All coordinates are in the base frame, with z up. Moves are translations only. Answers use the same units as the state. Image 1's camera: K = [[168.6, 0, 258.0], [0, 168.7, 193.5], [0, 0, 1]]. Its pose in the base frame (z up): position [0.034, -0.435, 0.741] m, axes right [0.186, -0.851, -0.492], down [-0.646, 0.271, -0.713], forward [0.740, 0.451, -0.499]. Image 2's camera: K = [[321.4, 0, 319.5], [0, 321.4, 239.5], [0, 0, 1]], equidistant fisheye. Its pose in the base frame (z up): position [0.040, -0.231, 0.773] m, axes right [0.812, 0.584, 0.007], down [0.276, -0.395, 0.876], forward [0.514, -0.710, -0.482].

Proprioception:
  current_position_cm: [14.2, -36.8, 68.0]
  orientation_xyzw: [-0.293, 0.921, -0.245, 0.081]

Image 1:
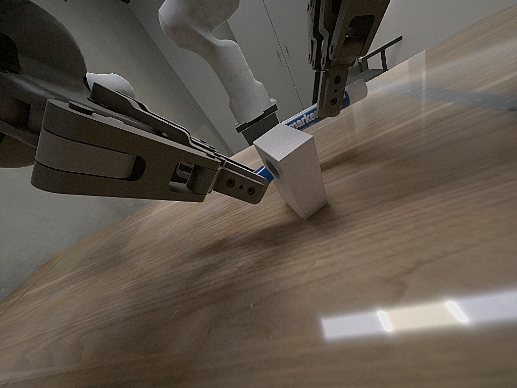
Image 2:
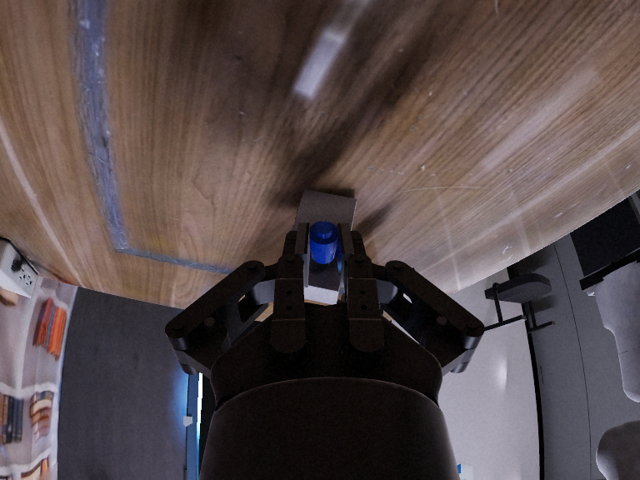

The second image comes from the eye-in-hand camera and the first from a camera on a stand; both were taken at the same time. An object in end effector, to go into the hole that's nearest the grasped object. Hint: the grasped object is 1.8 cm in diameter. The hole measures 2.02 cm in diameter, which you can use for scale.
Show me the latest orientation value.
[-0.293, 0.921, -0.245, 0.081]
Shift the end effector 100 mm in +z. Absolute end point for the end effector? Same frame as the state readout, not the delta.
[14.2, -36.8, 78.0]
